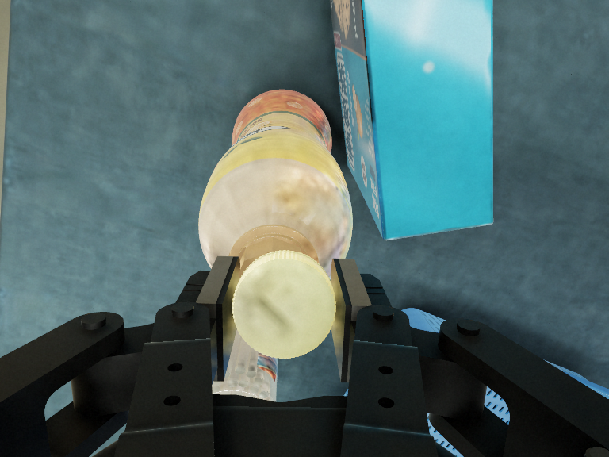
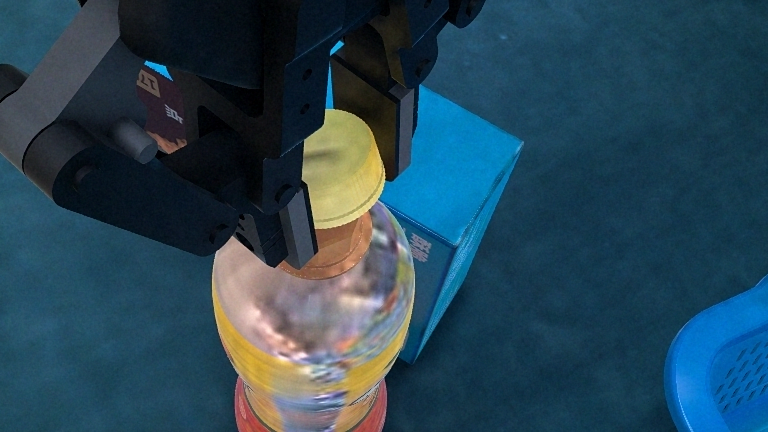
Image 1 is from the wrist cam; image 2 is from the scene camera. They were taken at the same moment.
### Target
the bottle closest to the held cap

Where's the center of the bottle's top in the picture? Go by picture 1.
(272, 285)
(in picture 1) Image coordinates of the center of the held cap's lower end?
(284, 298)
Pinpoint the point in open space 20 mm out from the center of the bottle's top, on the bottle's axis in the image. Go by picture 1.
(271, 321)
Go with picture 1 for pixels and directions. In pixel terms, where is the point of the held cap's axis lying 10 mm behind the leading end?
(284, 305)
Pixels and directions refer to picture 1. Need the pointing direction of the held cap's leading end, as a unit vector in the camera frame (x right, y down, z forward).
[-0.04, -0.07, 1.00]
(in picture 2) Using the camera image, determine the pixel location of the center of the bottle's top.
(317, 207)
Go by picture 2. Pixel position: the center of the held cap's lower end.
(328, 184)
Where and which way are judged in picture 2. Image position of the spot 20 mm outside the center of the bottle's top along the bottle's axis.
(319, 170)
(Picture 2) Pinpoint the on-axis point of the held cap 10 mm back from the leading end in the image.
(320, 158)
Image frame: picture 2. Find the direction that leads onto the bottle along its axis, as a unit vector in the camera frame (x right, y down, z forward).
[-0.10, 0.45, 0.89]
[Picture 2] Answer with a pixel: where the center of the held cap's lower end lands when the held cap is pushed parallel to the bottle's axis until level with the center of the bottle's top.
(327, 197)
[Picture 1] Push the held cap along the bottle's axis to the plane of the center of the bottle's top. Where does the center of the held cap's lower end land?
(284, 285)
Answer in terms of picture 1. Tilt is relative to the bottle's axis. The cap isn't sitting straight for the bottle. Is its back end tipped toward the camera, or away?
Toward
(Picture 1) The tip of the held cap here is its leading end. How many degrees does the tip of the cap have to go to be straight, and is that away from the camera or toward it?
19.9°, toward the camera
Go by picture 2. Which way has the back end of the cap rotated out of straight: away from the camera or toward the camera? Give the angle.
Away from the camera, 12.3°
